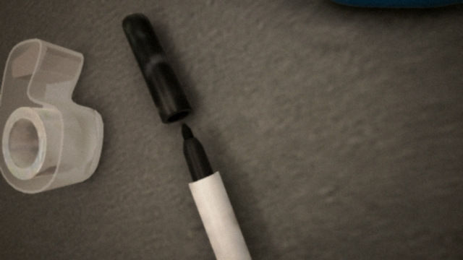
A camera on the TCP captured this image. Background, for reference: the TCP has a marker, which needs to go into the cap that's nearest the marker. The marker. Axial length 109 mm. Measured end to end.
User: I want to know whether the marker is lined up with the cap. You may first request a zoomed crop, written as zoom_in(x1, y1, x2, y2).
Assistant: zoom_in(110, 60, 260, 210)
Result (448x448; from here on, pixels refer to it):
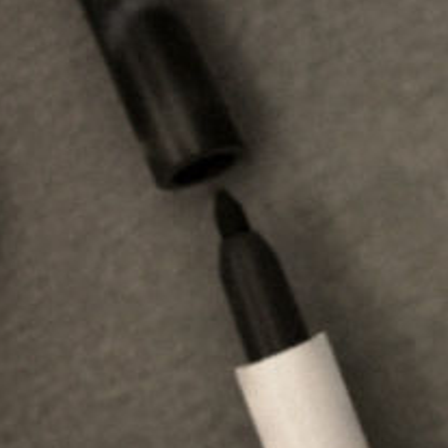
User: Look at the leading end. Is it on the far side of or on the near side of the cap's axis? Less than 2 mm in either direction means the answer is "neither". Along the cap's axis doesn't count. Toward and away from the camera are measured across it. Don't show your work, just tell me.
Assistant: near side
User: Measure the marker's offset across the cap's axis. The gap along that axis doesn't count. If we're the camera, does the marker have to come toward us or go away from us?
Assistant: away from us
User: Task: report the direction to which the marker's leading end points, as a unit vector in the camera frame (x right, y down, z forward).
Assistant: [-0.38, -0.91, 0.13]
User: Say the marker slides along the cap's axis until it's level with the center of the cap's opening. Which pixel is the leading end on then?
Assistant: x=200, y=150
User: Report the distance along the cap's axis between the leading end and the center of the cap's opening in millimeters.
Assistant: 6.2 mm
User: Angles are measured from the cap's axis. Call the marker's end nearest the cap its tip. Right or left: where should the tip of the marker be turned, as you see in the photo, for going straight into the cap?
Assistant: left
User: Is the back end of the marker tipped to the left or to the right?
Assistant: left
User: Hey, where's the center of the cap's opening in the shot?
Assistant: x=204, y=168
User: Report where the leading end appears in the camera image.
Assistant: x=219, y=190
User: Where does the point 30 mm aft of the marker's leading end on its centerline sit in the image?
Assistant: x=302, y=402
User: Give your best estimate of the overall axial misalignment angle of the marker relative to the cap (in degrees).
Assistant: 4°
